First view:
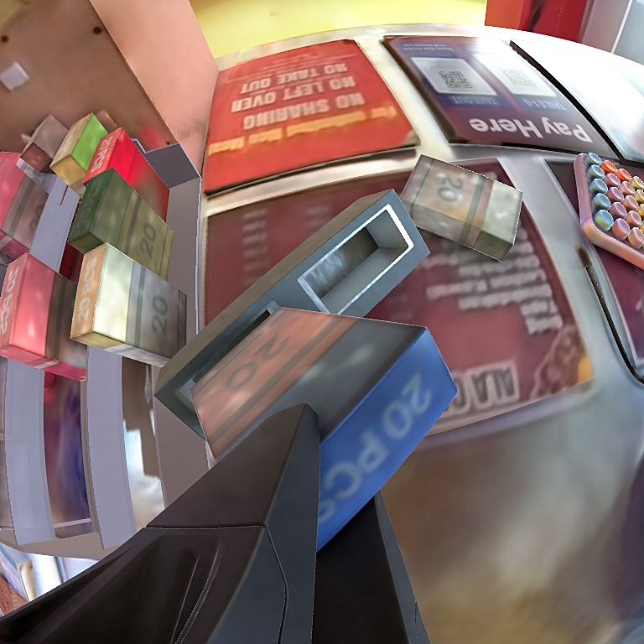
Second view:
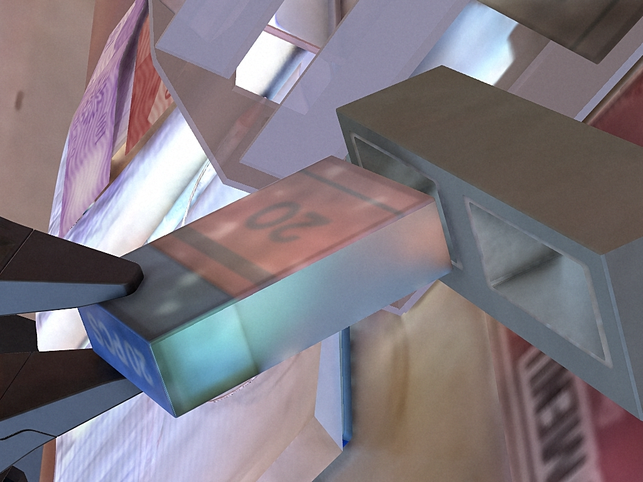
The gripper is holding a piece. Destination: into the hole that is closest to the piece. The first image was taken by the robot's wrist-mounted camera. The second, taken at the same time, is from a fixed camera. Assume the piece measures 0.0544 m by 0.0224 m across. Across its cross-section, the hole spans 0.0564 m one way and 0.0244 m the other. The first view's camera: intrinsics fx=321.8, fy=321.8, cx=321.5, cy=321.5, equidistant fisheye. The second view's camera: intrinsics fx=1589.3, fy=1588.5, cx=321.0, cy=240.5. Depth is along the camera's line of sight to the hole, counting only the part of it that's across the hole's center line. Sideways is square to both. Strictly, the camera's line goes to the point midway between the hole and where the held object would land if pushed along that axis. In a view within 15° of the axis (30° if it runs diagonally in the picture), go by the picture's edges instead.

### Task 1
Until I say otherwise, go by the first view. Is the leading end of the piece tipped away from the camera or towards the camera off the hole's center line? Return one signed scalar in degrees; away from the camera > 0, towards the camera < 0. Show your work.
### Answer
Leading end at [250, 366]
50 mm back along its center line: [298, 402]
If it were straight, that would be at [281, 419]
The difference has a component of 5.9 px towards the camera
At about 2.89 px/mm, that's 5.9 / 2.89 = 2.0 mm
Its tail end leans asin(2.0 / 50) = 2° that way, so its leading end points away from the camera
Final answer: 2
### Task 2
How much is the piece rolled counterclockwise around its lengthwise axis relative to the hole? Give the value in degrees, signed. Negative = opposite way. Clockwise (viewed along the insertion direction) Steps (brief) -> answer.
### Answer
Across its leading end, its midline runs from [205, 408] to [295, 324]
Matched to the hole, that would run from [207, 410] to [293, 323]
So it's rolled about 2° clockwise
Final answer: -2
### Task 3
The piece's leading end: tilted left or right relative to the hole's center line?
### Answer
Left
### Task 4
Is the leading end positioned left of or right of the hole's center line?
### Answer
Right
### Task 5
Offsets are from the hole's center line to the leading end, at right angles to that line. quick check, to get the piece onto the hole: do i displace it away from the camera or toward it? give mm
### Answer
away from the camera, 0.9 mm
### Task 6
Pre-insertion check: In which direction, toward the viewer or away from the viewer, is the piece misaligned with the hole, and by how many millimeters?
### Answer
Toward the viewer, 0.9 mm
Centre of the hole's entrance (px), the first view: [241, 367]
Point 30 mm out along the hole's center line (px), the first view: [253, 393]
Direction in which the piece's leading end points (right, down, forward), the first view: [-0.48, -0.09, 0.87]
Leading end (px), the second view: [389, 210]
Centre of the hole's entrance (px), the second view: [403, 197]
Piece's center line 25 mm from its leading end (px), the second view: [314, 248]
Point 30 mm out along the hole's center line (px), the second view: [307, 238]
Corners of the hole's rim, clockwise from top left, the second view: [353, 135], [434, 182], [458, 264], [375, 210]
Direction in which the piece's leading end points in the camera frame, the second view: [0.83, -0.42, 0.36]
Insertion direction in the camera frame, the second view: [0.89, -0.39, 0.24]
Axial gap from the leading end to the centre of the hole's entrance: 6.3 mm
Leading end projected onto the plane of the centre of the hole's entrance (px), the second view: [409, 201]
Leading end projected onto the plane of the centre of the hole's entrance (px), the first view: [248, 361]
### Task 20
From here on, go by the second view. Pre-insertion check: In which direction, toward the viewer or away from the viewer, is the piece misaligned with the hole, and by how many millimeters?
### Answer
Toward the viewer, 3.8 mm
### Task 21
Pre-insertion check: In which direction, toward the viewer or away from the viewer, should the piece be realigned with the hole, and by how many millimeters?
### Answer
Away from the viewer, 3.8 mm
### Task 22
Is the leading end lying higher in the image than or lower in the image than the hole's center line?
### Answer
Lower
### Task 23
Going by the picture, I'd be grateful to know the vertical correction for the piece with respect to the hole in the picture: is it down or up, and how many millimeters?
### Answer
Up, 1.9 mm
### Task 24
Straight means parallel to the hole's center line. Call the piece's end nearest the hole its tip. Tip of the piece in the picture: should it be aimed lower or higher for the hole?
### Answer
lower
